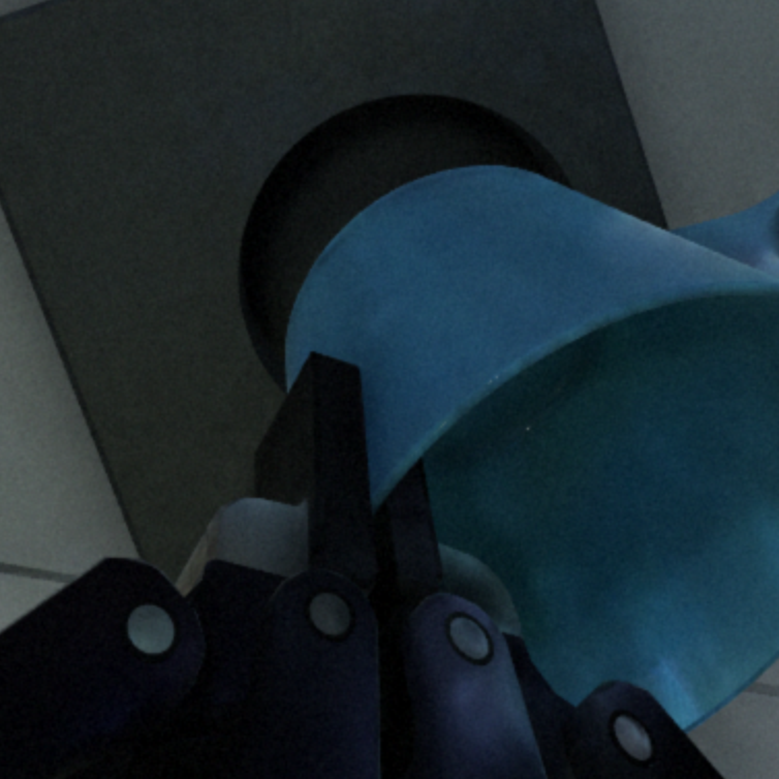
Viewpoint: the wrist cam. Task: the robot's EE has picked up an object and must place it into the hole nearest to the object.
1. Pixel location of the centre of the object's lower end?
(445, 311)

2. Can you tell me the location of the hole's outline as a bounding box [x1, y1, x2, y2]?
[238, 94, 591, 445]

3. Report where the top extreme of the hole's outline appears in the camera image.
(419, 93)

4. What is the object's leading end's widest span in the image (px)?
336 px

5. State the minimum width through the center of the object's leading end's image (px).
247 px

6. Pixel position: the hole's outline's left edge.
(238, 277)

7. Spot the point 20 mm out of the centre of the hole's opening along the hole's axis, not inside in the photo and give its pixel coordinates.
(434, 295)

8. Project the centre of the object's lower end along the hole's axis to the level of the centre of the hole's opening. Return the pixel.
(429, 287)

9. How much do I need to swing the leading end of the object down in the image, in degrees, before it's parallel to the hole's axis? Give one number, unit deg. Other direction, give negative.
20

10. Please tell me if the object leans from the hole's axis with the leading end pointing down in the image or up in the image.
Up

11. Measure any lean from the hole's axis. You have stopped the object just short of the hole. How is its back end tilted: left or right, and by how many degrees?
Right, 15°

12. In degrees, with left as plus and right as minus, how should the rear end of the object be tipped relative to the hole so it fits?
+15°

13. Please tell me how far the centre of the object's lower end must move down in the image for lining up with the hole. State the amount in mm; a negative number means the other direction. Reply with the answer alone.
-3.5
